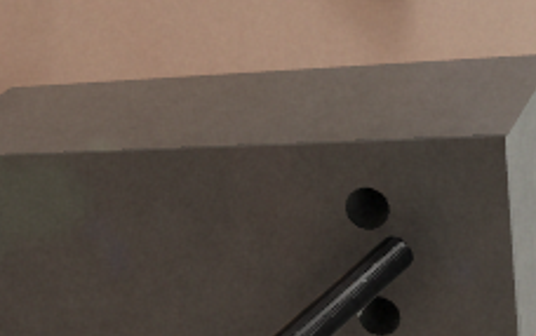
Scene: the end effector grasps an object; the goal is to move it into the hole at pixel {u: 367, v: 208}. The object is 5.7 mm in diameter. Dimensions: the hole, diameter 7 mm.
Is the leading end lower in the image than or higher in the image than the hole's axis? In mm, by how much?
4.2 mm lower
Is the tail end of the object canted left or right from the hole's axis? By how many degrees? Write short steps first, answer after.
Leading end at (396, 253)
20 mm back along its center line: (326, 314)
If it were straight, that would be at (359, 308)
The difference has a component of 34.3 px left
At about 6.85 px/mm, that's 34.3 / 6.85 = 5.0 mm
Its tail end leans asin(5.0 / 20) = 14° that way, so its leading end points right
Answer: 14° left
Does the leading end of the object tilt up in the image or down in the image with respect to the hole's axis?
up
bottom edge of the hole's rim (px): (365, 229)
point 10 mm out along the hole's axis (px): (349, 233)
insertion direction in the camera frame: [0.42, -0.48, 0.77]
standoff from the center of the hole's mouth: 4.9 mm
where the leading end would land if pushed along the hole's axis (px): (404, 240)
